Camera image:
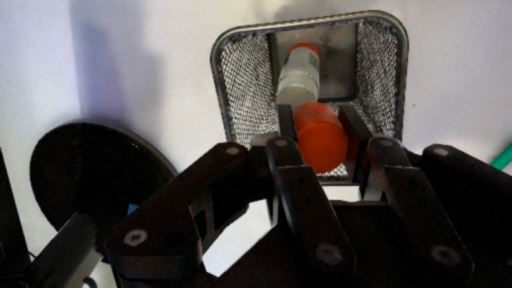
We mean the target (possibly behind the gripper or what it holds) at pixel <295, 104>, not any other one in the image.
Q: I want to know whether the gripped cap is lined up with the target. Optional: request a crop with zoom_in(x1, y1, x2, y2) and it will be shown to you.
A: zoom_in(260, 50, 380, 170)
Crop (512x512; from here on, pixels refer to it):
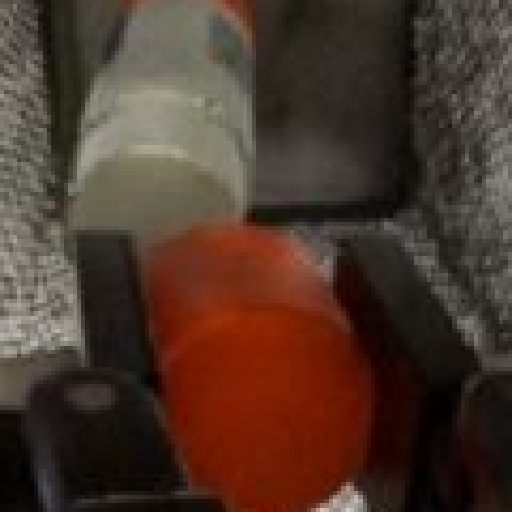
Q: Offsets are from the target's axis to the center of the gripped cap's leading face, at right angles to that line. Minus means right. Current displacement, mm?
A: -9.9 mm
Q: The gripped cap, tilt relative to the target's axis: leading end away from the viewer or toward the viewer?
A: away
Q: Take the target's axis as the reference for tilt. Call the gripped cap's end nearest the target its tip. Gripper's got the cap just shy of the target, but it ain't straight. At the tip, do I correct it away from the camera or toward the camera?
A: Toward
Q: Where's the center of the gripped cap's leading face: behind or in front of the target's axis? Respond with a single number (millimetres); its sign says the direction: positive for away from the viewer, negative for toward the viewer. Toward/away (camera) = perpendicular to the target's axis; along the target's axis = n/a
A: 4.0
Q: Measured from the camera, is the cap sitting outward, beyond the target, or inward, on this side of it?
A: Outward
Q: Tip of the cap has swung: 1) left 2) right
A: 1
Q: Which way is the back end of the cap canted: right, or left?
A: It's canted right.
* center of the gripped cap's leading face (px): x=220, y=328
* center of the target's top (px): x=150, y=232
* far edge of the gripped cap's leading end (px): x=210, y=427
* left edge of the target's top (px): x=61, y=225
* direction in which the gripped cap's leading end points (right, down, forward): [0.01, -0.46, 0.89]
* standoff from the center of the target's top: 18.6 mm
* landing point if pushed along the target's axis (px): x=223, y=266
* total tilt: 9°
